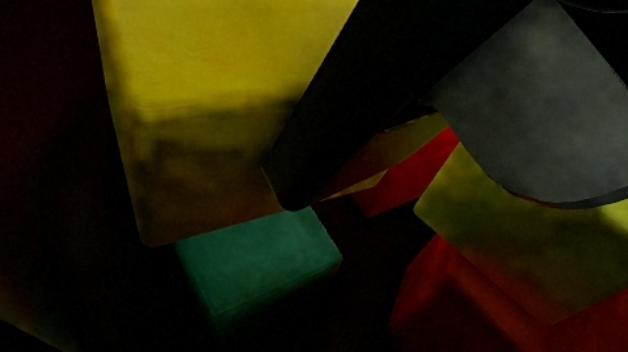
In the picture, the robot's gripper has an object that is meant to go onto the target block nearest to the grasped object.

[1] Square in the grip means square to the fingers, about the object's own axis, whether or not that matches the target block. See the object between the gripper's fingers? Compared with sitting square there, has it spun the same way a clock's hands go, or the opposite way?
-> It has spun the same way as a clock's hands, by 7°.
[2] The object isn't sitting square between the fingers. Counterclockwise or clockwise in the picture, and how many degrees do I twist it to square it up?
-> Counterclockwise, 7°
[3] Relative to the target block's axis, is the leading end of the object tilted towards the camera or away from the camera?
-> Away
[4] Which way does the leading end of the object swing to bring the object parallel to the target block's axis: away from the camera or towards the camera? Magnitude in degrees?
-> Towards, 2°
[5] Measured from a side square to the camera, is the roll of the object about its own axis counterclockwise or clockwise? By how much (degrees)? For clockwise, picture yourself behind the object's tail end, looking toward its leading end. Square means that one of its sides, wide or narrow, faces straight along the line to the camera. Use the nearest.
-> Counterclockwise, 32°
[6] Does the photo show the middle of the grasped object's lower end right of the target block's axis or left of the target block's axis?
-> Left
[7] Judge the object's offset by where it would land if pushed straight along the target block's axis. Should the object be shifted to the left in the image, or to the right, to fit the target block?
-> It should be shifted to the right.
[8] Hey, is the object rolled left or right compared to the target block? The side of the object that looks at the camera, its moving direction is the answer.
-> Left
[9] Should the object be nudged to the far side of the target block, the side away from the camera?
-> No
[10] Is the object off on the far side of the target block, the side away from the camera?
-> Yes
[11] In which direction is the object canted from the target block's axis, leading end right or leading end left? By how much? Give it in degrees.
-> Left, 5°
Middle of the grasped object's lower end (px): [246, 146]
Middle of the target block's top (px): [250, 228]
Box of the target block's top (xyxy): [154, 155, 346, 324]
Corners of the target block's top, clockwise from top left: [154, 197], [280, 155], [346, 258], [210, 324]
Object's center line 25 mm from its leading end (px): [276, 26]
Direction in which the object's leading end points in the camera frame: [-0.26, 0.51, 0.82]
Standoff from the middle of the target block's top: 27.0 mm
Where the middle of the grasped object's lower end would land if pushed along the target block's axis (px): [239, 223]
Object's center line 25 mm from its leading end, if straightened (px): [257, 17]
